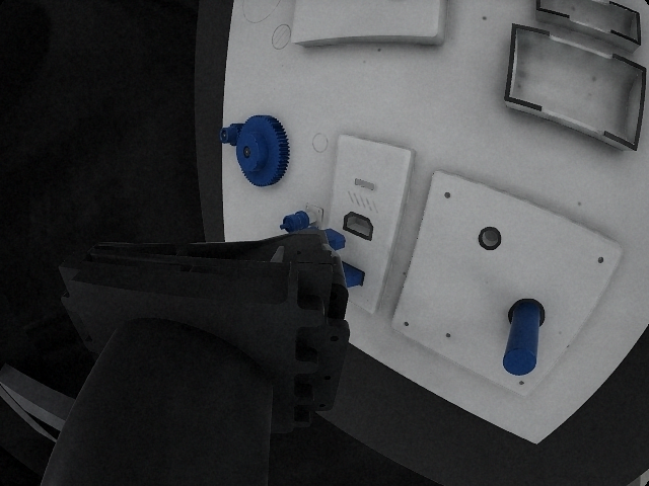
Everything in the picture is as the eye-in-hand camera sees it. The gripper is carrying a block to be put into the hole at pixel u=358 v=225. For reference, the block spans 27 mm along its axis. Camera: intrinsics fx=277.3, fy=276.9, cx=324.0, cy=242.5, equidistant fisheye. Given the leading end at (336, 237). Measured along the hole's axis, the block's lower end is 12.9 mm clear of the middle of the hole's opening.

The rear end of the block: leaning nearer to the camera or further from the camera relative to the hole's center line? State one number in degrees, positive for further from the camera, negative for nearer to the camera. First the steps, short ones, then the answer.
If it were straight, the block would be seen about 42° from end-on
It's seen about 50° from end-on
Its rear end leans 50 - 42 = 8° further from the camera, so its leading end points nearer to the camera
Answer: 8
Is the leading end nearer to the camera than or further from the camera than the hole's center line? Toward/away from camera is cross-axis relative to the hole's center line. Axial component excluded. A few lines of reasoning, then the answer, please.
Leading end at (336, 237), hole at (358, 225)
Gap along the axis ≈ 12.9 mm
Pushed straight in, it lands at (348, 231)
Its miss has a component of 11.8 px further from the camera
Scale that way ≈ 1.18 px/mm
Offset = 11.8 / 1.18 = 10.0 mm
Answer: further
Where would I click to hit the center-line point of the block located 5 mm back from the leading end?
(330, 238)
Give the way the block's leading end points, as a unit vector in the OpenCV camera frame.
[0.76, -0.24, 0.60]
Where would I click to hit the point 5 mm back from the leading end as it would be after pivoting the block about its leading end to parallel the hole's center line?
(331, 239)
